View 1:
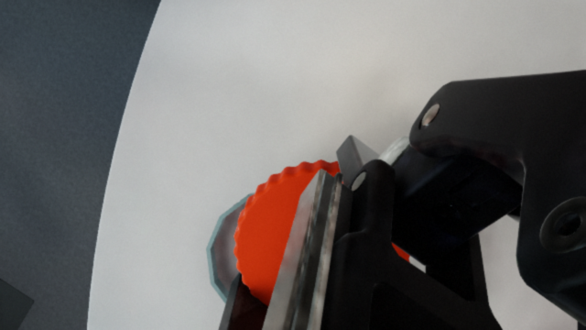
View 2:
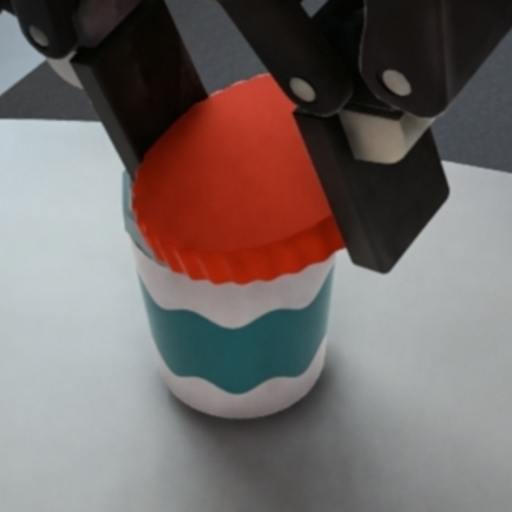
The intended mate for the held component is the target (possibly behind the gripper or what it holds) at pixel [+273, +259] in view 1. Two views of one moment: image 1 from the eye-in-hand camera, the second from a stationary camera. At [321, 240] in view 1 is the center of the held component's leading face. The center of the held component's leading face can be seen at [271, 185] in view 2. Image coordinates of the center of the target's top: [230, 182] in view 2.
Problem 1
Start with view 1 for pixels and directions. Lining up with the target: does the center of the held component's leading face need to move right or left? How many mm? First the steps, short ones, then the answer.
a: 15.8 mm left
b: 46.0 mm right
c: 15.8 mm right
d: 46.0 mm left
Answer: Leading end at [321, 240], target at [273, 259]
Gap along the axis ≈ 12.3 mm
Pushed straight on, it lands at [321, 232]
Its miss has a component of 47.7 px right
Scale that way ≈ 3.02 px/mm
Offset = 47.7 / 3.02 = 15.8 mm
Answer: a
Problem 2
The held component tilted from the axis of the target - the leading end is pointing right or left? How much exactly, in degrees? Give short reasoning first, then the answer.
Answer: Leading end at [321, 240]
10 mm back along its center line: [322, 257]
If it were straight, that would be at [322, 247]
The difference has a component of 0.6 px right
At about 3.55 px/mm, that's 0.6 / 3.55 = 0.2 mm
Its back end leans asin(0.2 / 10) = 1° that way, so its leading end points left
Answer: 1° left
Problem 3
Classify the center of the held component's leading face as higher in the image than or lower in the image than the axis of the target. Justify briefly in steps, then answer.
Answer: Leading end at [321, 240], target at [273, 259]
Gap along the axis ≈ 12.3 mm
Pushed straight on, it lands at [321, 232]
Its miss has a component of 27.4 px up in the image
Scale that way ≈ 3.0 px/mm
Offset = 27.4 / 3.0 = 9.1 mm
Answer: higher
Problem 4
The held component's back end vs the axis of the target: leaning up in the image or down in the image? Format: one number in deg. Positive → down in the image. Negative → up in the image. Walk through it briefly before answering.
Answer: Leading end at [321, 240]
10 mm back along its center line: [322, 257]
If it were straight, that would be at [322, 247]
The difference has a component of 10.1 px down in the image
At about 3.52 px/mm, that's 10.1 / 3.52 = 2.9 mm
Its back end leans asin(2.9 / 10) = 17° that way, so its leading end points up in the image
Answer: 17
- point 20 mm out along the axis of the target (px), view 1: [267, 276]
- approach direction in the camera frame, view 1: [0.05, -0.04, 1.00]
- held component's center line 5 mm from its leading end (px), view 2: [263, 166]
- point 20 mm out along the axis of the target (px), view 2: [225, 103]
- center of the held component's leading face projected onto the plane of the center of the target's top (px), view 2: [273, 234]
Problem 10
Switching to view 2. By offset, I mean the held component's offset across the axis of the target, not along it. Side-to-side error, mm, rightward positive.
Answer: 8.0 mm
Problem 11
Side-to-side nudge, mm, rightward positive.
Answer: -8.0 mm
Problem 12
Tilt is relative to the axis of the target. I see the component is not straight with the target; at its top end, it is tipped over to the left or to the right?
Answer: It is tipped to the left.
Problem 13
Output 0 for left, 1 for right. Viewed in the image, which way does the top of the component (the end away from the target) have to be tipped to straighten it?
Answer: 1
